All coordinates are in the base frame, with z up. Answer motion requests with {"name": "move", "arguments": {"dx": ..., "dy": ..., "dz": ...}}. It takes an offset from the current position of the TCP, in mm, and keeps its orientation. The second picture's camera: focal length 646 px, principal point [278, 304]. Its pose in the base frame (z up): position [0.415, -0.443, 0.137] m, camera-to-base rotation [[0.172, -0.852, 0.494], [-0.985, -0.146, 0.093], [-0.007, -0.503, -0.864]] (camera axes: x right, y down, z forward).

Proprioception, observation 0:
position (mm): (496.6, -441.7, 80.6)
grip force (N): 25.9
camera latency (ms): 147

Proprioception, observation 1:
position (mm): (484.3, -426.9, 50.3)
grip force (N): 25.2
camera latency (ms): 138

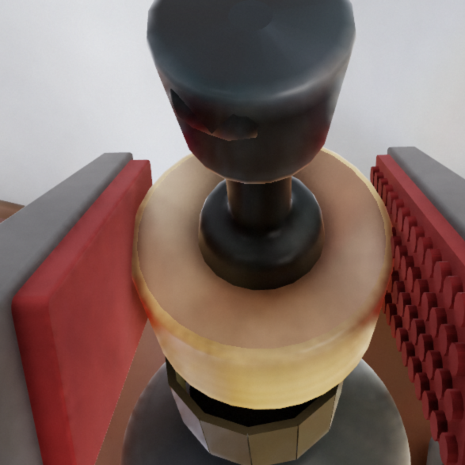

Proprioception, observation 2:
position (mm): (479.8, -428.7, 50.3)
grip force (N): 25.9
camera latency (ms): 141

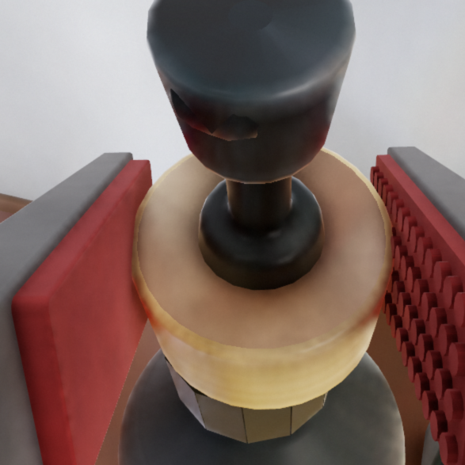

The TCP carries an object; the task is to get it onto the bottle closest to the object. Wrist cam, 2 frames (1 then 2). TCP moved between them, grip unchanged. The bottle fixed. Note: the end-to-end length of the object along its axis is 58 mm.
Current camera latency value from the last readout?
141 ms
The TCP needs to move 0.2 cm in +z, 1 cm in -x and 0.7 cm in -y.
{"name": "move", "arguments": {"dx": -10.0, "dy": -7.0, "dz": 2.0}}
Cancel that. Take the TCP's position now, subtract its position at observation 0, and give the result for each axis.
(-16.8, 13.0, -30.3)
